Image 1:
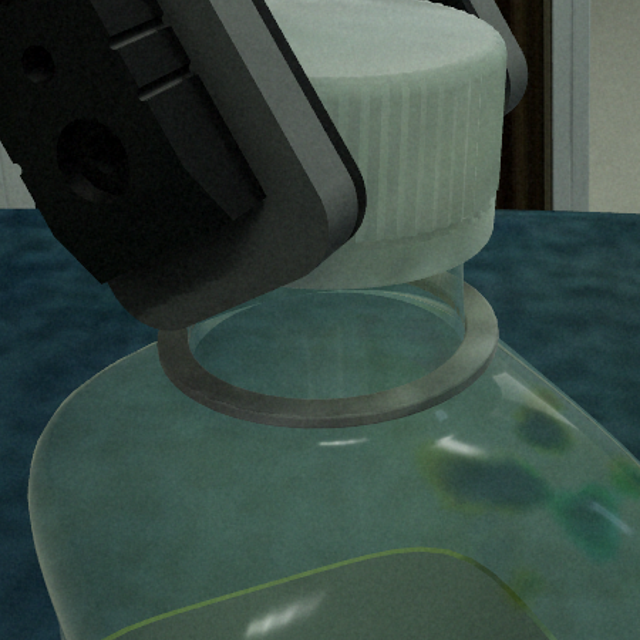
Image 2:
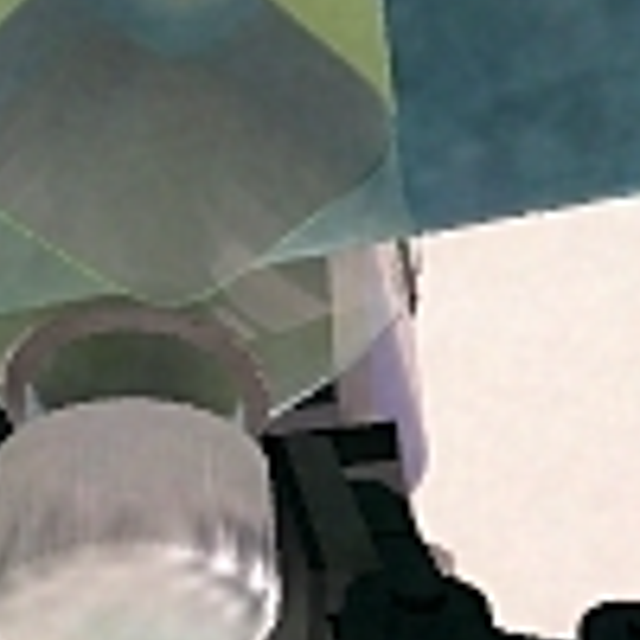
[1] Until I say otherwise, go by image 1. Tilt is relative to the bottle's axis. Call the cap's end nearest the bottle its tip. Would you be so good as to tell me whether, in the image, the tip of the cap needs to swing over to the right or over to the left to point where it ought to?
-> It needs to swing 5° over to the right.
